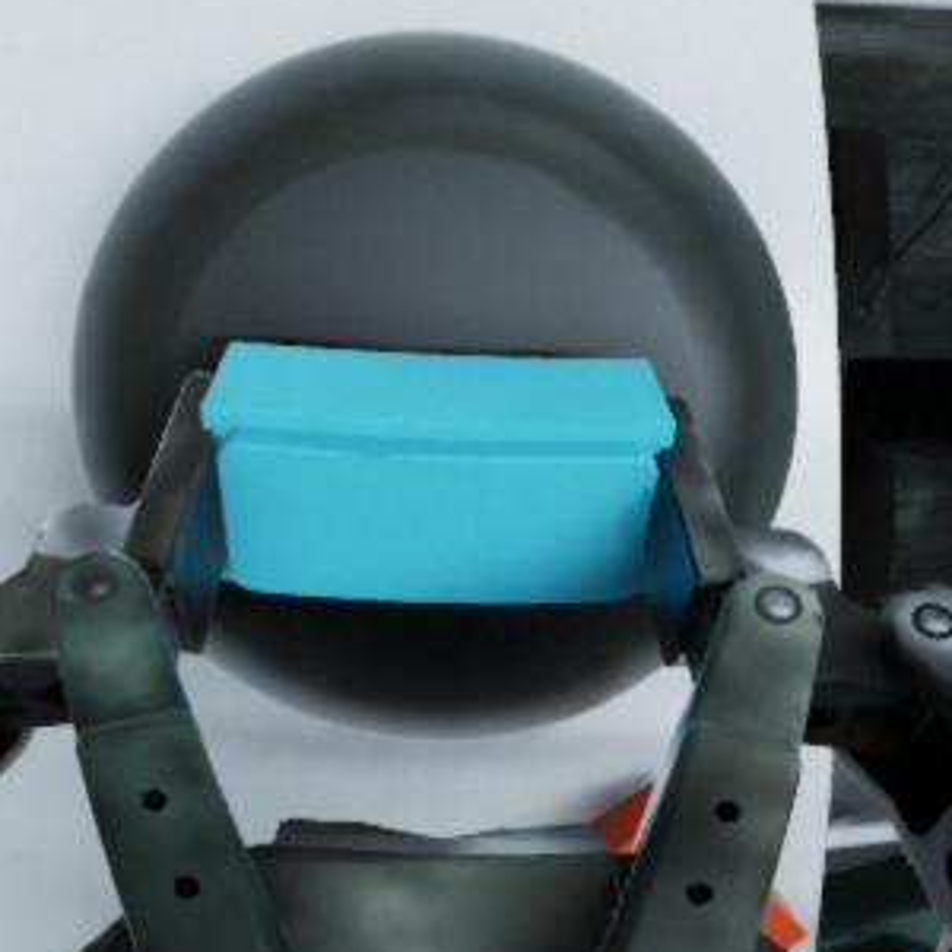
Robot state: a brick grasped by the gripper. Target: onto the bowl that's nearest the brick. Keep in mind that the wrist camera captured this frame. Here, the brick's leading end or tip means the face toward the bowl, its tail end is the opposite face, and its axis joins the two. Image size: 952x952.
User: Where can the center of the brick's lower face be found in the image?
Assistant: [436, 441]
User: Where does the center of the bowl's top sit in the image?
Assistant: [433, 411]
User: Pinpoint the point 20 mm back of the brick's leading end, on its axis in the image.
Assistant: [436, 518]
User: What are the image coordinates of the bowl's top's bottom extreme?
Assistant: [436, 687]
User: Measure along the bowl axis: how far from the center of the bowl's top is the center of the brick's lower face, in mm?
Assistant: Hard to tell from nearly end-on: about 0 to 14 mm. A look from the side would settle it.
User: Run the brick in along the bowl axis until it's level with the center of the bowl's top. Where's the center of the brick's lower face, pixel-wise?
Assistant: [436, 435]
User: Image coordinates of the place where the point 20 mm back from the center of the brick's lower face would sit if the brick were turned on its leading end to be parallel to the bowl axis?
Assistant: [436, 460]
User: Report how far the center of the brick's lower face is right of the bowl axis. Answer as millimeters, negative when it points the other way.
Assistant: 0.5
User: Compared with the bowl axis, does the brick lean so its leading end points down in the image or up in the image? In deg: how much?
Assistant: Up, 26 deg
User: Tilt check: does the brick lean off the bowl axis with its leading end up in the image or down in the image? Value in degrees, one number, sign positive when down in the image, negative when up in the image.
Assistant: -26
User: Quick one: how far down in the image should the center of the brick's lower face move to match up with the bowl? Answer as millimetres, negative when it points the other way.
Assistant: -4.0
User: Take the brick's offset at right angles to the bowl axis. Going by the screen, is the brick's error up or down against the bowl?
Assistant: The error is down on the screen.
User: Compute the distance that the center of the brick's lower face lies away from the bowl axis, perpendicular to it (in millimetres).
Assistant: 4.0 mm
